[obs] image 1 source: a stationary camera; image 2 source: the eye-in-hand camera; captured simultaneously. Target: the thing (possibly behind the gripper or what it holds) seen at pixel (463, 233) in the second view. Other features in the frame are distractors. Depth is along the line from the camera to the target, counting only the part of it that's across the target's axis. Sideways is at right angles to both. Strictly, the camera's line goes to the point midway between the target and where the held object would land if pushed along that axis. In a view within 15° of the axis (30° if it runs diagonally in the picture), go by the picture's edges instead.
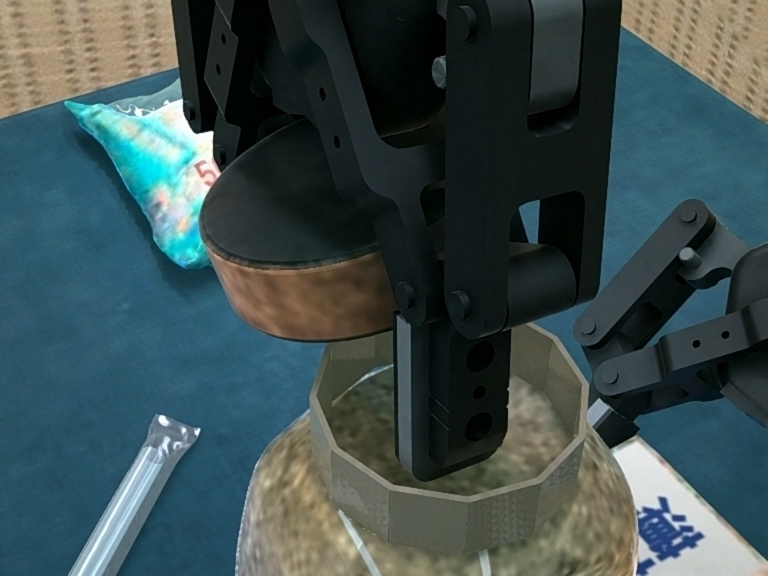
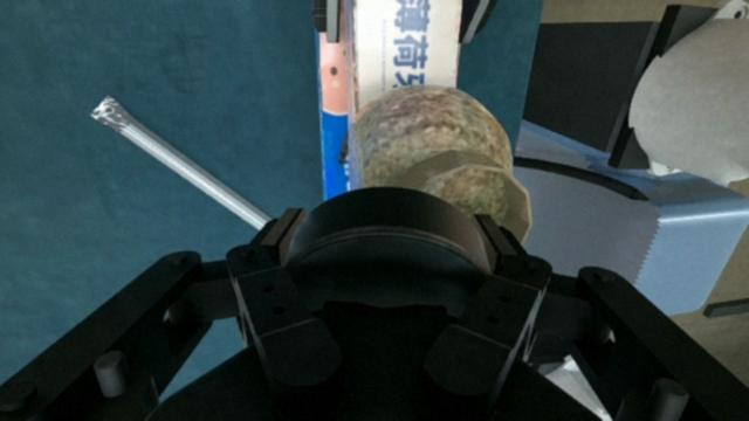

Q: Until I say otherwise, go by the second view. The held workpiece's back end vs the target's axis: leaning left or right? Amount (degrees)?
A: Left, 17°
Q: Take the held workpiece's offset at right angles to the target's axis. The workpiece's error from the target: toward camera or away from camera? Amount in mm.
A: Toward camera, 17.1 mm.
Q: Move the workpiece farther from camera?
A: Yes
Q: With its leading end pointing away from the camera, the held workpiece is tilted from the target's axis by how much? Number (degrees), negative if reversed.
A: -4
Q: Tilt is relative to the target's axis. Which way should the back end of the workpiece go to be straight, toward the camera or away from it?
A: Toward the camera, by 4°.
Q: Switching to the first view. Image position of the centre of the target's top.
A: (450, 389)
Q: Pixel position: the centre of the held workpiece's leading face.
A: (369, 248)
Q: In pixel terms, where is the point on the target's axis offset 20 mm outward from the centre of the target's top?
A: (456, 320)
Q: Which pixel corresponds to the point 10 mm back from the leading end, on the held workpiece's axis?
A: (356, 211)
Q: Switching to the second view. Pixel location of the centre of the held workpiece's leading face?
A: (386, 262)
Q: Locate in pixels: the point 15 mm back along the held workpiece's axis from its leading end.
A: (385, 297)
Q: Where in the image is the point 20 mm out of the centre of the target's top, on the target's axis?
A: (487, 263)
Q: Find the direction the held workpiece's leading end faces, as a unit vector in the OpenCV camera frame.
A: [0.05, -0.63, 0.78]
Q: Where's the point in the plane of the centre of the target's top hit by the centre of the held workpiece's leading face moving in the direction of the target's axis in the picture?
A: (378, 241)
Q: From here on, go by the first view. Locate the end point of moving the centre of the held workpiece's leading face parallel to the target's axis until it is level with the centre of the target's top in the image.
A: (368, 295)
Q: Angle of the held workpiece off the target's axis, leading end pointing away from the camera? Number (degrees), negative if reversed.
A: -5
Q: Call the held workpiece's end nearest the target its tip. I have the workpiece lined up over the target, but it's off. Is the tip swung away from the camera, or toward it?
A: Toward the camera.
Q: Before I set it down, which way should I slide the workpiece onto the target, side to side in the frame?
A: Right
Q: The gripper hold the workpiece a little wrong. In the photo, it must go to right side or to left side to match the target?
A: Right side
